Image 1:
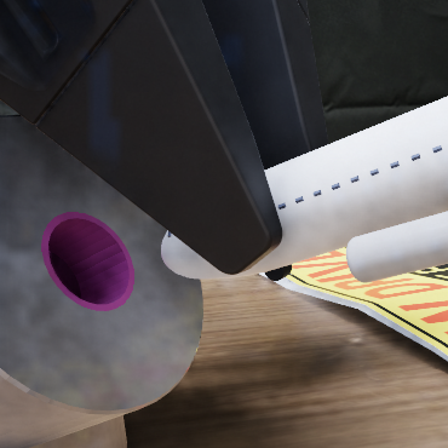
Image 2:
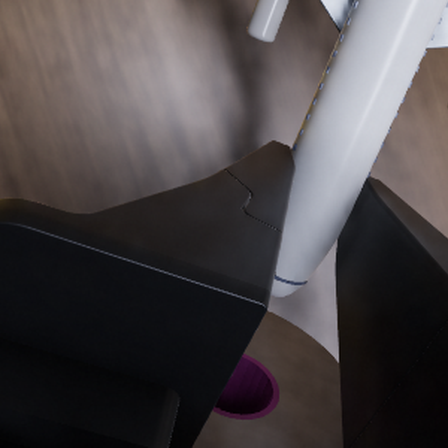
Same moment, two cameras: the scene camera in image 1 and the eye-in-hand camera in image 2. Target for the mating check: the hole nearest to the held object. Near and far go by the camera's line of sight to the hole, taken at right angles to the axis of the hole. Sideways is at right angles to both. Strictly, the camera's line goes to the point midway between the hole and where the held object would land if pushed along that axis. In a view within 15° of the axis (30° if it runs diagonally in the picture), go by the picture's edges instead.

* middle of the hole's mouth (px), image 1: (91, 261)
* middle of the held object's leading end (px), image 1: (167, 257)
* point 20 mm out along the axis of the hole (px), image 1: (164, 223)
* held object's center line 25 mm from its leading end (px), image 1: (279, 219)
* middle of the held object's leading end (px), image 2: (271, 294)
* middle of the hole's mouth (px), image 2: (232, 381)
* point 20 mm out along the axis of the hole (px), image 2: (265, 303)
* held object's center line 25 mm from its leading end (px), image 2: (317, 186)
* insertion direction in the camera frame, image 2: [-0.36, 0.87, 0.34]
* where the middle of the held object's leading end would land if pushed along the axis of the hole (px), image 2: (241, 365)
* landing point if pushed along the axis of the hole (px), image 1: (98, 291)

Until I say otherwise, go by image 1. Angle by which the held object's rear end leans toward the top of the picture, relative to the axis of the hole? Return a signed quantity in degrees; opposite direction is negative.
-5

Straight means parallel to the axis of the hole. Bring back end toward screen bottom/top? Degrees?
Toward screen top, 5°

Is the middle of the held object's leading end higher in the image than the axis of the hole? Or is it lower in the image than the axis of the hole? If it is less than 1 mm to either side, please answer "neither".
lower

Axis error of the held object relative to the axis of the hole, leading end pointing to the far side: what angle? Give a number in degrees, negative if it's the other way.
2

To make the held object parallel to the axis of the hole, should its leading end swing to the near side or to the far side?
near side

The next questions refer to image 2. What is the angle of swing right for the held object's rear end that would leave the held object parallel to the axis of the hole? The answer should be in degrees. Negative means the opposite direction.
-1
